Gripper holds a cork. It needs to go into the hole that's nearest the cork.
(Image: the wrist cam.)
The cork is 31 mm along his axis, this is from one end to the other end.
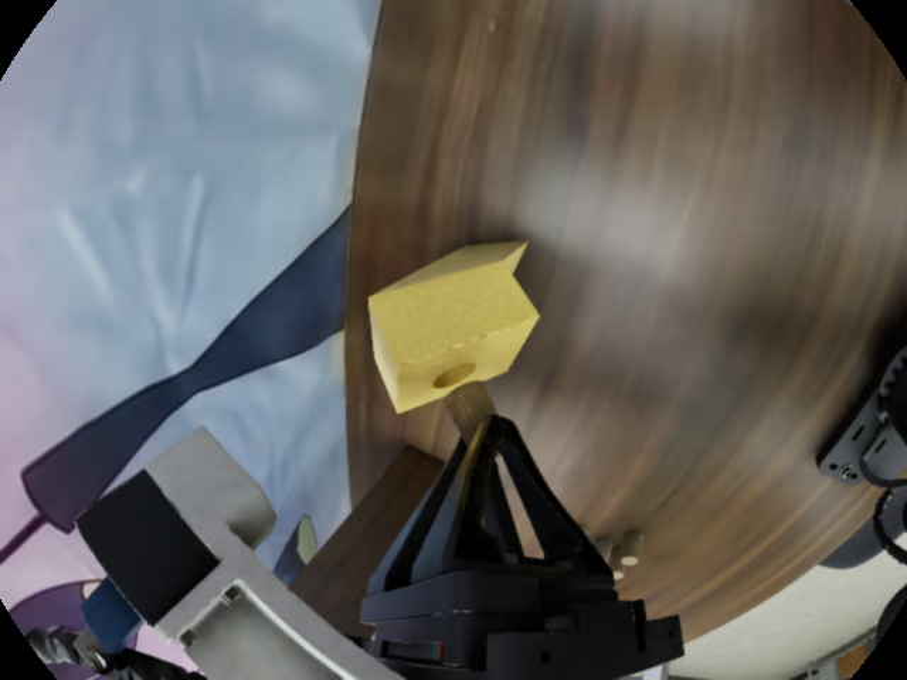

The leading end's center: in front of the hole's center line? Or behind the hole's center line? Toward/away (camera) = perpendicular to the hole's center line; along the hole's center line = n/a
In front

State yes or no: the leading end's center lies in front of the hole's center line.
Yes

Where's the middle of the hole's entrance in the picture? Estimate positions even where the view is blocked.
[454, 376]

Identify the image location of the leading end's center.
[463, 393]

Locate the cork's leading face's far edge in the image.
[467, 400]

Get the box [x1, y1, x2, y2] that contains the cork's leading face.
[442, 379, 484, 406]

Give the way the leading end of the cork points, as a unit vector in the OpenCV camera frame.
[-0.41, -0.77, 0.48]

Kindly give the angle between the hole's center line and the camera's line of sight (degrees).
71

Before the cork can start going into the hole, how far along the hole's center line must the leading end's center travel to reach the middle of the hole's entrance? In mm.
14 mm

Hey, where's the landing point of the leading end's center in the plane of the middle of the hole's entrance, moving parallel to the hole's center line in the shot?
[450, 367]

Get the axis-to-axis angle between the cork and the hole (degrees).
5
